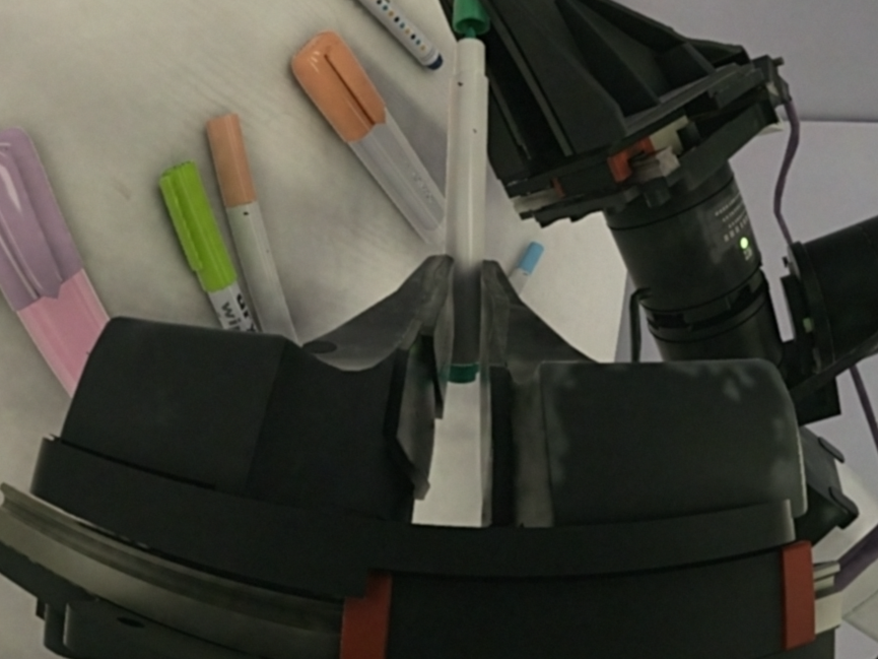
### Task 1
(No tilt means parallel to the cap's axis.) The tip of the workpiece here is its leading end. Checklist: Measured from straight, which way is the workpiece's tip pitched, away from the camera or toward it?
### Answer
The tip is pitched 3° toward the camera.
